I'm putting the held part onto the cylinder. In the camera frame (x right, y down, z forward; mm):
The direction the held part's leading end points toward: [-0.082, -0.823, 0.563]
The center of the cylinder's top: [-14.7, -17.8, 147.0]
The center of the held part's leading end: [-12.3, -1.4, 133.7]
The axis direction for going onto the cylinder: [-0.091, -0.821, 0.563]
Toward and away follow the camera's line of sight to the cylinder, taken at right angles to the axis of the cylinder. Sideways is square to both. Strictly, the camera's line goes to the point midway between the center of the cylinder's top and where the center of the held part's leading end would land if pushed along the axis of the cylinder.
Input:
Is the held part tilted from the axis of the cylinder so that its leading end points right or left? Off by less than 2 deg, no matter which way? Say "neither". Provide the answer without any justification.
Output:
neither
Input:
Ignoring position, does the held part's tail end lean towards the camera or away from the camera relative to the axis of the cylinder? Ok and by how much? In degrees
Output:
0 deg
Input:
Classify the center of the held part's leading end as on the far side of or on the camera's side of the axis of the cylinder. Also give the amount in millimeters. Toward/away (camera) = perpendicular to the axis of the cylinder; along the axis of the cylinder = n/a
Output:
1.7 mm to the camera's side
